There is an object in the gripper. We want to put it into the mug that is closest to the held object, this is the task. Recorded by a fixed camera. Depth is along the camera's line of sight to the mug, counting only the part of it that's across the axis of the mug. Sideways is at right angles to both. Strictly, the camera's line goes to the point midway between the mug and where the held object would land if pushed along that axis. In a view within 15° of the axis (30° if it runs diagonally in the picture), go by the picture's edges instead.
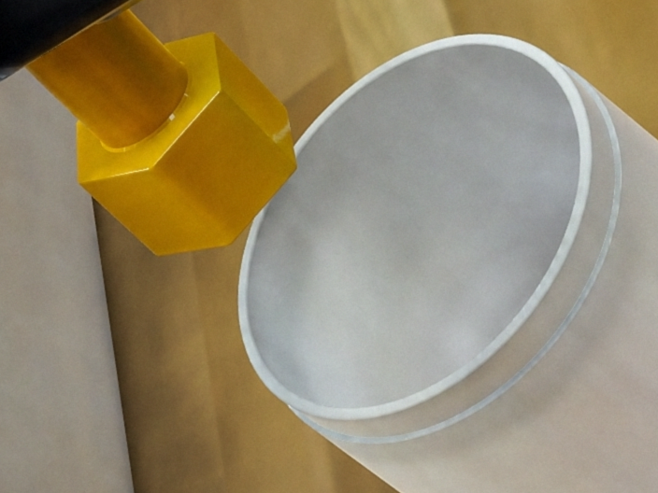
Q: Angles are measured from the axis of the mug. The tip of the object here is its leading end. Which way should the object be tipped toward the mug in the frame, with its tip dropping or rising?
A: rising

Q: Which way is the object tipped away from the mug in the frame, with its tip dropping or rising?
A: dropping

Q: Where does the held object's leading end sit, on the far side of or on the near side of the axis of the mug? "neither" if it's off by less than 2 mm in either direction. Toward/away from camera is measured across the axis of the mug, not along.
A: Far side

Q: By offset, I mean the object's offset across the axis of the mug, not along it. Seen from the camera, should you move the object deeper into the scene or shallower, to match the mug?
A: Shallower

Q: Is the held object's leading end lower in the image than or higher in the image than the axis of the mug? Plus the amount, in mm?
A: Lower, 11.8 mm

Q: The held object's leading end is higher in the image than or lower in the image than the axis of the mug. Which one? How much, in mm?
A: Lower, 11.8 mm
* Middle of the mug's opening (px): (404, 219)
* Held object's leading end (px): (223, 182)
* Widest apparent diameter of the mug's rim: 410 px
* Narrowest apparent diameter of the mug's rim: 268 px
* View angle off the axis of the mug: 49 degrees
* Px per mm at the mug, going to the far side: 4.5
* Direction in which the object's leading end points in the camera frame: [0.57, 0.59, 0.57]
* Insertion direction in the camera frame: [0.62, 0.47, 0.62]
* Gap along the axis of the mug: 19.6 mm
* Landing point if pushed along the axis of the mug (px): (307, 245)
